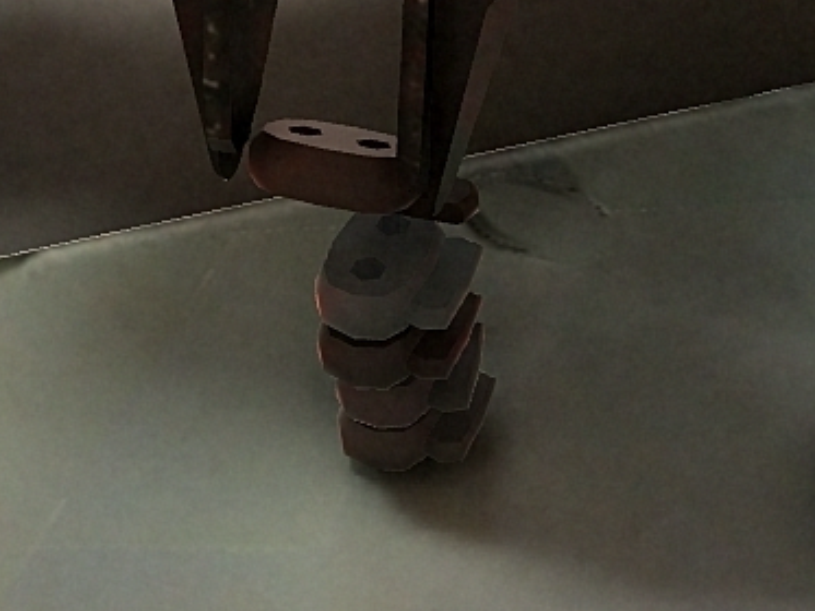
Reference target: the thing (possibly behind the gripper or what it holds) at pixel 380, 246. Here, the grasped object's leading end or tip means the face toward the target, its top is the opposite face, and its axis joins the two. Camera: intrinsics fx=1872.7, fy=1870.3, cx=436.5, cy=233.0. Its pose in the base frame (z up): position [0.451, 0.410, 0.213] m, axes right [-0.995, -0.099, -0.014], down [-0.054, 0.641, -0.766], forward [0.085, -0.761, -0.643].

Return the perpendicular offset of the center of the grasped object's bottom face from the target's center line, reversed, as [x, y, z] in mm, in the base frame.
[-6.0, 2.7, 0.0]
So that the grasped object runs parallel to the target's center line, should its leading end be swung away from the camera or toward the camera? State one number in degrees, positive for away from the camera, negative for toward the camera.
+21.7
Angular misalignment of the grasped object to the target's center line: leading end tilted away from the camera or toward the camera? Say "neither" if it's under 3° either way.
toward
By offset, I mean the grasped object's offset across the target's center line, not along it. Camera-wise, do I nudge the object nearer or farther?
nearer
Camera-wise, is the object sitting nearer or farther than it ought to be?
farther
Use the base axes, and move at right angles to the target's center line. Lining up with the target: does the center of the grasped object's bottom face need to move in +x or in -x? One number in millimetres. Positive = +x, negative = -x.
-6
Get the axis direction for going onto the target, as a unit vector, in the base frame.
[0.00, 0.00, -1.00]
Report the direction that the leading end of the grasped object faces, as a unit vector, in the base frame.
[0.09, 0.39, -0.92]
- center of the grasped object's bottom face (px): (333, 193)
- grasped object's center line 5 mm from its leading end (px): (337, 154)
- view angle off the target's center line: 49.6°
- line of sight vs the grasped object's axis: 73.1°
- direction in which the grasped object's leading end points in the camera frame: [-0.11, 0.95, 0.31]
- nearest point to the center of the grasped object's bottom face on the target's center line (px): (379, 209)
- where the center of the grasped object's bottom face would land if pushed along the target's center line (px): (336, 230)
